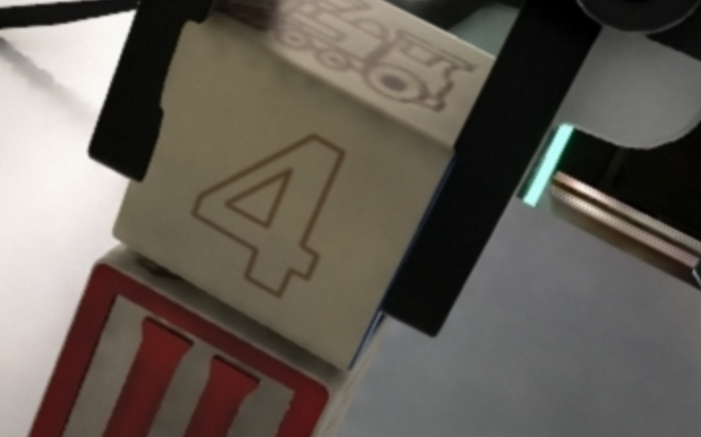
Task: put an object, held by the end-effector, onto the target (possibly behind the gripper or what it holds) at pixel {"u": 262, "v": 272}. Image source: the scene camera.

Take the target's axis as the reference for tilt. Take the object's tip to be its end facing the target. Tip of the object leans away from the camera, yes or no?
Yes
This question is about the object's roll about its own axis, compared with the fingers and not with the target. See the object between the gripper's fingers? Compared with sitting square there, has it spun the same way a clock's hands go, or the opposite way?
It has spun the same way as a clock's hands, by 2°.
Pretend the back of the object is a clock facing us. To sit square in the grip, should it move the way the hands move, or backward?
It should move backward, 2°.
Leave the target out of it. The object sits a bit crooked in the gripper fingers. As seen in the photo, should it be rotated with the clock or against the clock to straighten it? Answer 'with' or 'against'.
against
